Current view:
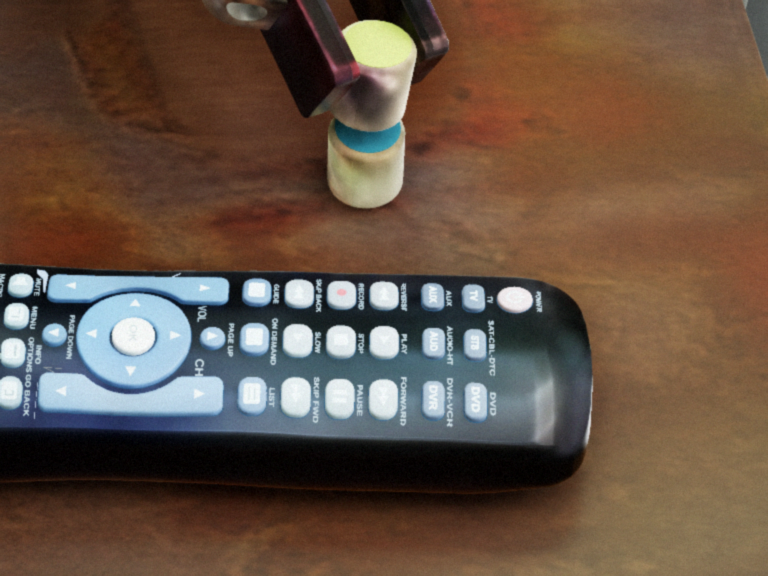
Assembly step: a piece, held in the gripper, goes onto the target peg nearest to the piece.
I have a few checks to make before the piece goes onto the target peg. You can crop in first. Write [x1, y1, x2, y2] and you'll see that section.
[300, 20, 500, 220]
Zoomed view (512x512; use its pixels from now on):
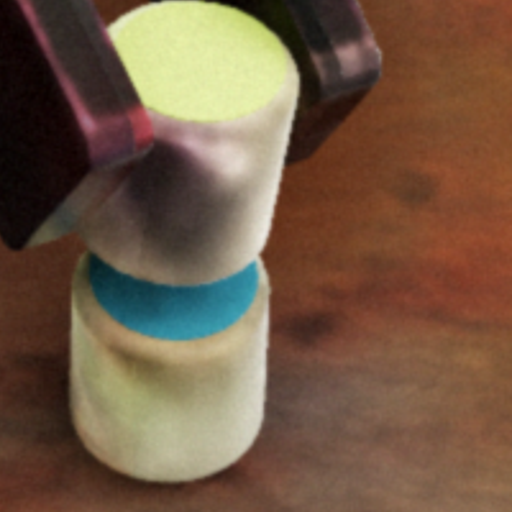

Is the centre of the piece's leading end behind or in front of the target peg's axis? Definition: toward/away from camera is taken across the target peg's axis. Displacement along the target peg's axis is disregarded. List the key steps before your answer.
Bottom at [167, 220], target peg at [171, 281]
Gap along the axis ≈ 6.6 mm
Pushed straight on, it lands at [166, 267]
Its miss has a component of 13.5 px away from the viewer
Scale that way ≈ 8.27 px/mm
Offset = 13.5 / 8.27 = 1.6 mm
=> behind

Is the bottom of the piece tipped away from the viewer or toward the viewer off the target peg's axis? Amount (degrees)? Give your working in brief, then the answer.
If it were straight, the piece would be seen about 41° from end-on
It's seen about 48° from end-on
Its tail end leans 48 - 41 = 7° away from the viewer, so its bottom points toward the viewer
=> 7° toward
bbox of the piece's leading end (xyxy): [67, 152, 267, 290]
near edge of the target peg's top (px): [168, 357]
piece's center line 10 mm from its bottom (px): [183, 139]
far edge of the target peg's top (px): [173, 206]
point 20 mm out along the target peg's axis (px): [175, 136]
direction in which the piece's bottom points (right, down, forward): [-0.15, 0.69, 0.71]
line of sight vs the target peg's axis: 41°
